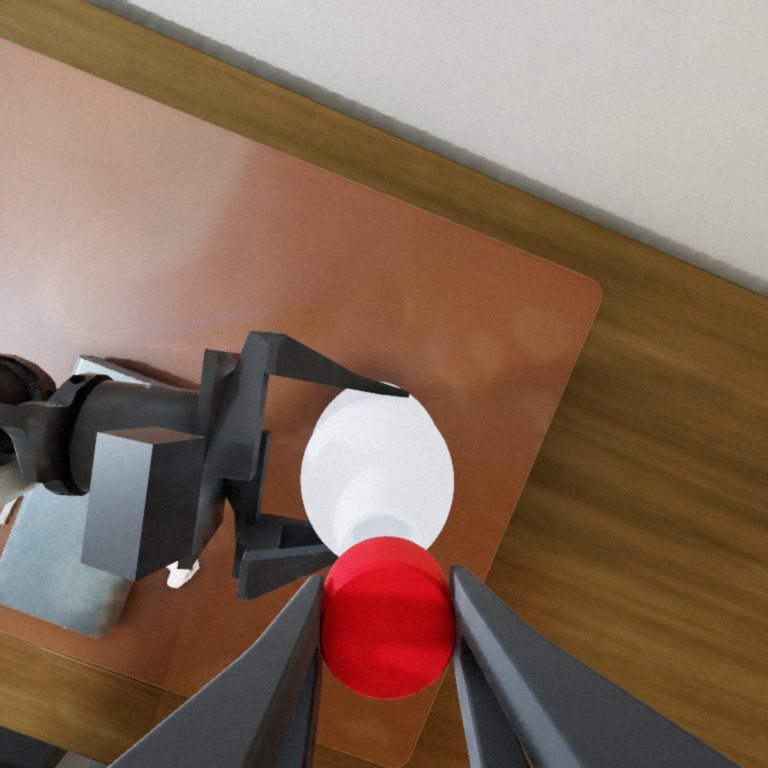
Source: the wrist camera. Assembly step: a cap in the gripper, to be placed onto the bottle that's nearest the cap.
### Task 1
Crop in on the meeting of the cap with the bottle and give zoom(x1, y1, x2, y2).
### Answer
zoom(260, 420, 490, 650)
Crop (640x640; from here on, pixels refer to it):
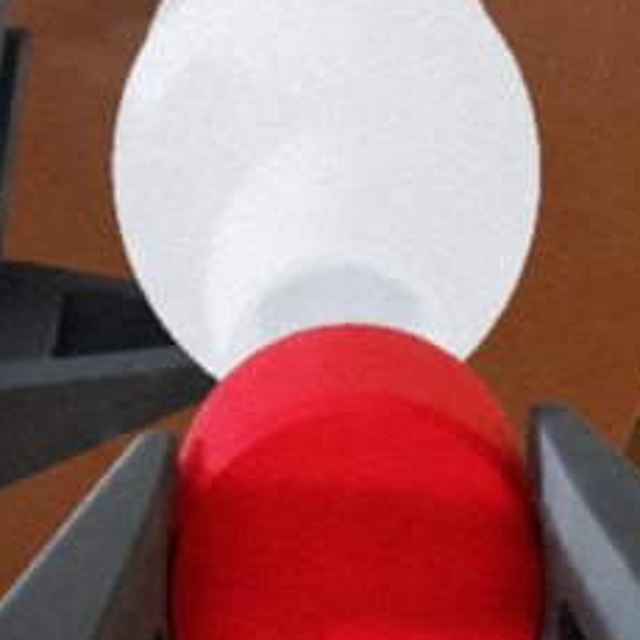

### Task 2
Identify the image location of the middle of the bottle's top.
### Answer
(341, 367)

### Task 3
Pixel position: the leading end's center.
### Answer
(350, 493)

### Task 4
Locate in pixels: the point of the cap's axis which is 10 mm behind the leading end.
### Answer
(354, 555)

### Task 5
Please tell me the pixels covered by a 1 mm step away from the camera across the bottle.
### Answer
9.4

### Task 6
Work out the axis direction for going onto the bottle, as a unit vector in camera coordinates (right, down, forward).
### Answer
[-0.03, -0.03, 1.00]

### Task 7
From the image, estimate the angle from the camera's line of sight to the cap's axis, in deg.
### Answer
27 degrees

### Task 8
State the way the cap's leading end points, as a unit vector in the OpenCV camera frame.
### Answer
[-0.03, -0.03, 1.00]

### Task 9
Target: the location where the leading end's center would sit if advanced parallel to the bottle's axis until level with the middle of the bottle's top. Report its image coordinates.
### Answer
(343, 396)

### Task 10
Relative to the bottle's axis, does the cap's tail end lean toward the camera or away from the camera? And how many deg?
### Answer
0 degrees

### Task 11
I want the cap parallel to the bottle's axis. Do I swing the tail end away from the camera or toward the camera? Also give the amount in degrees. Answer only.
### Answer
0 degrees

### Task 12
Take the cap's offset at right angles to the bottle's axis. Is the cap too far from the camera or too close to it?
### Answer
Too far from the camera, by 3.1 mm.

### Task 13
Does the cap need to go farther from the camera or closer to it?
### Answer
Closer to the camera, by 3.1 mm.
